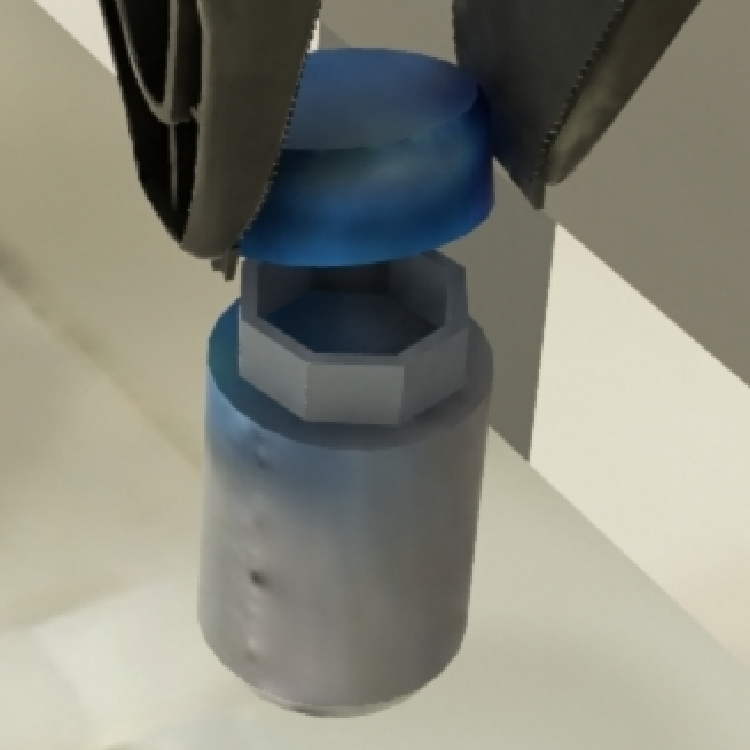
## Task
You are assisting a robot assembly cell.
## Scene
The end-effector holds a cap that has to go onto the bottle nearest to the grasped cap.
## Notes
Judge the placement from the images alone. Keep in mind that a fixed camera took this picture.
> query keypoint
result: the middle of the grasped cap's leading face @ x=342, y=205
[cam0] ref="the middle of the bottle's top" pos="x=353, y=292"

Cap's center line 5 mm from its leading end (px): x=338, y=151
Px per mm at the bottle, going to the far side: 7.2
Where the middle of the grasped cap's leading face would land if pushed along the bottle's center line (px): x=337, y=270
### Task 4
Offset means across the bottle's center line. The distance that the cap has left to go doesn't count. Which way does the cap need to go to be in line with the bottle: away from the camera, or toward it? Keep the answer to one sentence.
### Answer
It needs to go toward the camera.
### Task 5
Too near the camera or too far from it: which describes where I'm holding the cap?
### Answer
Too far from it.
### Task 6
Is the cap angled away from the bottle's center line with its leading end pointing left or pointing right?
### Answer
Right
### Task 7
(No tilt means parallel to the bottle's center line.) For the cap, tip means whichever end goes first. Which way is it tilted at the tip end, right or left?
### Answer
right
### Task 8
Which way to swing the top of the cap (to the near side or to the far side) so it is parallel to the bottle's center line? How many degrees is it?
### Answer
Near side, 14.4°
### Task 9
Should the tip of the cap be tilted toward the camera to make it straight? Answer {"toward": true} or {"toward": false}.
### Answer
{"toward": false}
